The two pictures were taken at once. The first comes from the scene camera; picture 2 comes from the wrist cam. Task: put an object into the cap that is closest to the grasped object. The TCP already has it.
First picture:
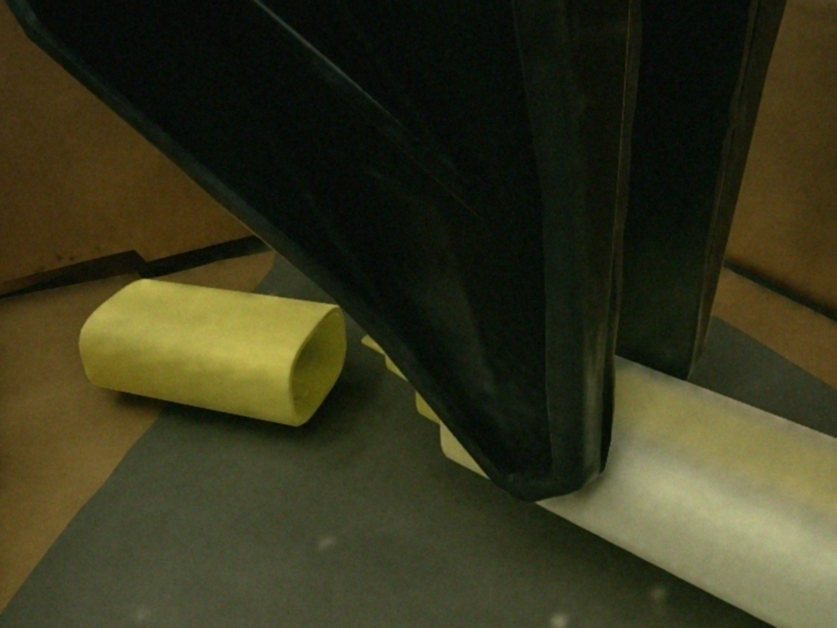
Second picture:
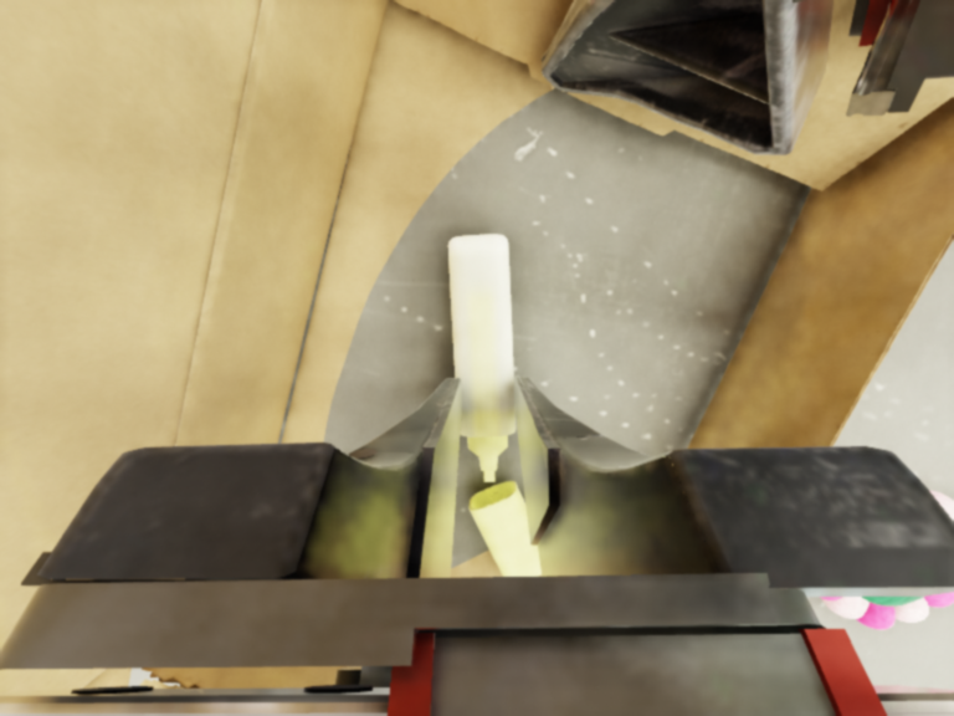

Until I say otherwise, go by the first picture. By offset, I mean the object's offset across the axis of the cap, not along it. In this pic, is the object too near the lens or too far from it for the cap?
Too near
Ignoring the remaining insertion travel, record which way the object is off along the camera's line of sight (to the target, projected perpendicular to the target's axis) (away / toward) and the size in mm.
Toward, 9.1 mm
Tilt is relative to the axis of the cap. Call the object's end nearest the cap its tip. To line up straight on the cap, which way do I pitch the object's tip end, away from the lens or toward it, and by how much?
Toward the lens, 17.4°
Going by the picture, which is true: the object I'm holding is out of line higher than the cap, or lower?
higher
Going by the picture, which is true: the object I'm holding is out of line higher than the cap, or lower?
higher
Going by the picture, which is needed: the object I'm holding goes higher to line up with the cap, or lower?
lower
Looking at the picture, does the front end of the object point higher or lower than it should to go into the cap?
higher
